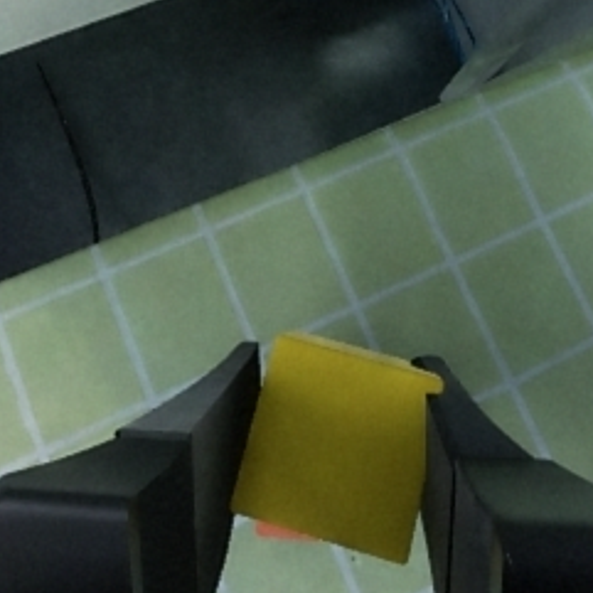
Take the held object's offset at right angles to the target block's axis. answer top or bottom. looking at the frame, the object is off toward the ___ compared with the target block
top

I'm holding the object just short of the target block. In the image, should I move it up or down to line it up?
down

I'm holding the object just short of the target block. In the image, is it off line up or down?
up

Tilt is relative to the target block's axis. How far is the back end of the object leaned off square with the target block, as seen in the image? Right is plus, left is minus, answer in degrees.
-7°

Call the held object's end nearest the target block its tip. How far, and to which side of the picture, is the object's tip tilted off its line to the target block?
7° to the right

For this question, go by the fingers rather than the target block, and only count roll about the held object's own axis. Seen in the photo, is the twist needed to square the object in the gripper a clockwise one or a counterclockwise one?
It's a counterclockwise twist.

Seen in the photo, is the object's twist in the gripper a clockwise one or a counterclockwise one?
It's a clockwise twist.

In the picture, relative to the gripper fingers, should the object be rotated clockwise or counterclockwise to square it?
It should be rotated counterclockwise.

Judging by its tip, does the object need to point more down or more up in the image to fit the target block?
up

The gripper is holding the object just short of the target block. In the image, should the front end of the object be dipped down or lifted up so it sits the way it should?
up

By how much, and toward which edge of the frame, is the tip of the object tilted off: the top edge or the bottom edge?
2° toward the bottom edge

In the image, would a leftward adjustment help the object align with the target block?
Yes

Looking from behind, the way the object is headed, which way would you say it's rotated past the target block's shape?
Clockwise.

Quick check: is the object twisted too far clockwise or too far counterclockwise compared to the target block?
clockwise
